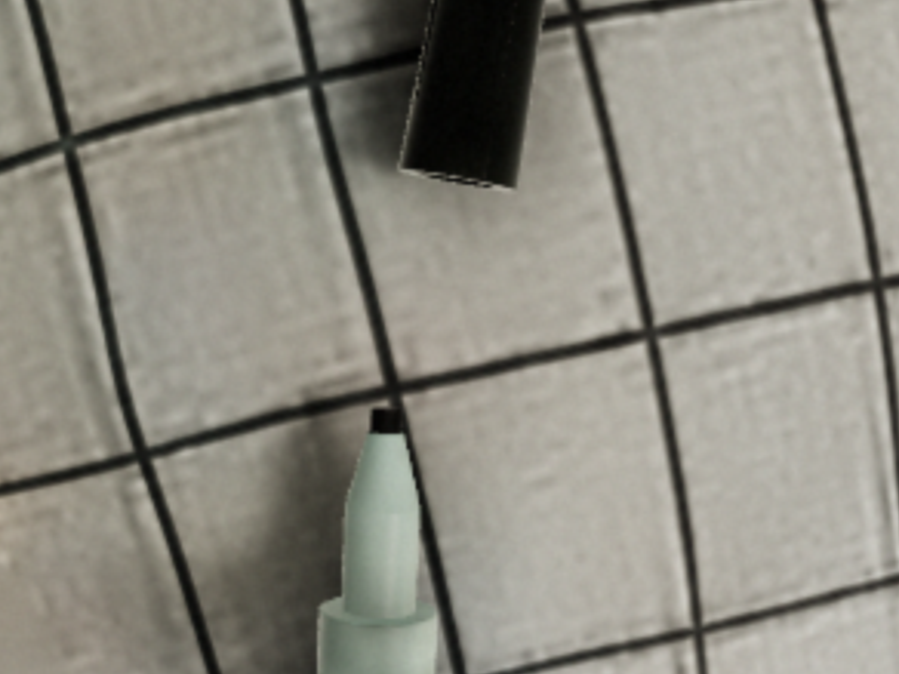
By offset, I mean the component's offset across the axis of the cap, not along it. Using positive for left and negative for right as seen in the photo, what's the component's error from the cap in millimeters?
+4.0 mm
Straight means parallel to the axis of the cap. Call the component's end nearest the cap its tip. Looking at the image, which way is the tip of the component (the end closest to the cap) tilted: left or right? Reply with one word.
left
